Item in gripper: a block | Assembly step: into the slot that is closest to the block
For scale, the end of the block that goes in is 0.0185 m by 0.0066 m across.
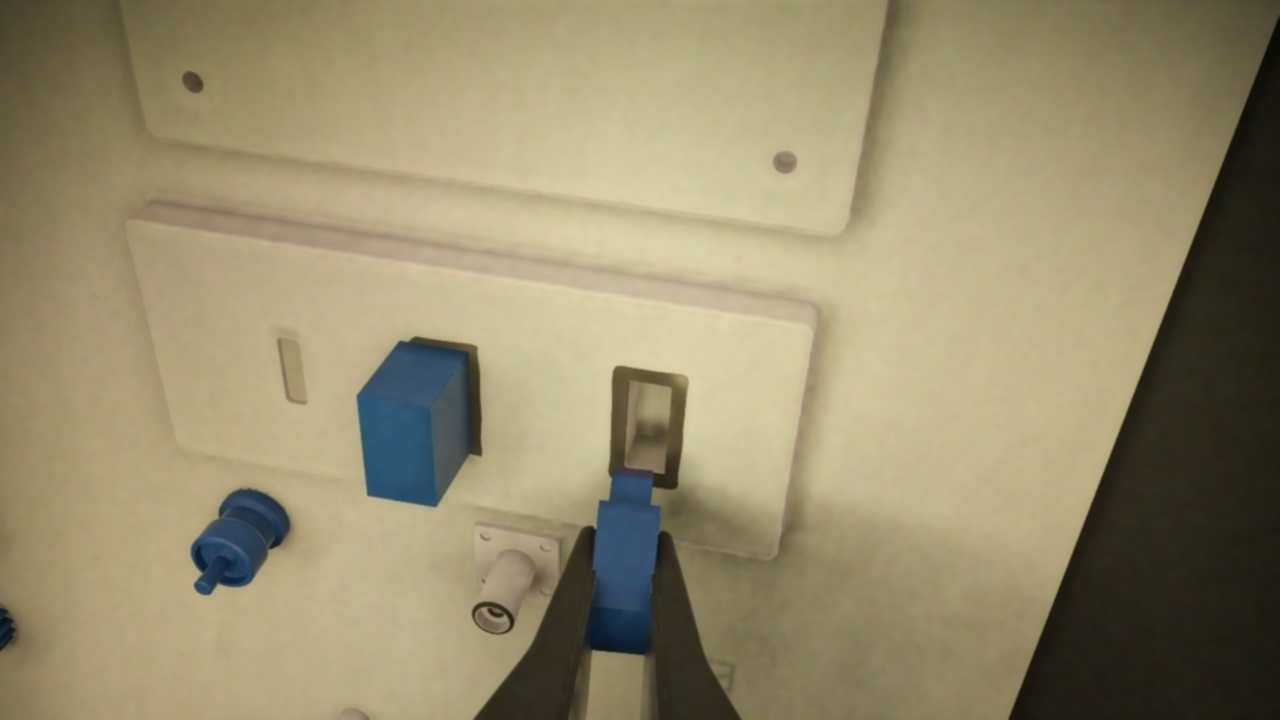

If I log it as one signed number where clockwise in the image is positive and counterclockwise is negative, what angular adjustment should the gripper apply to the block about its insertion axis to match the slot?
-2°

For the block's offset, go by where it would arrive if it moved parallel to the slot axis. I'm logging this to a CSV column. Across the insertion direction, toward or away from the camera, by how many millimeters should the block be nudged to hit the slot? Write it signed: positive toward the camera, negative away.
9.7

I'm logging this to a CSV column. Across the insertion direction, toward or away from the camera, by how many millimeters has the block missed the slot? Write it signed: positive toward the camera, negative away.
-9.7

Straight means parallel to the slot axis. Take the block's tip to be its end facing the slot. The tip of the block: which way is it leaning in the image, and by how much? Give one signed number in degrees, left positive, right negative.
9°

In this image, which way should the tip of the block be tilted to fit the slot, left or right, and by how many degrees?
Right, 9 degrees

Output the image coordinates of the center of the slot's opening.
[646, 430]

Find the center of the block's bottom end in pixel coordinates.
[629, 509]

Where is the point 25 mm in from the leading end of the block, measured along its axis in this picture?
[617, 627]

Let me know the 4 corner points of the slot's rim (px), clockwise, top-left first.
[627, 379], [672, 386], [664, 478], [622, 470]

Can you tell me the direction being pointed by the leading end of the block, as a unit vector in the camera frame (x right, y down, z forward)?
[0.06, -0.58, 0.81]

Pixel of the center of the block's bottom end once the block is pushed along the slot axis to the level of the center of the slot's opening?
[640, 474]

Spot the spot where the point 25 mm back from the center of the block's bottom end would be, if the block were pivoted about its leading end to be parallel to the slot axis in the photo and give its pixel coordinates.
[592, 620]
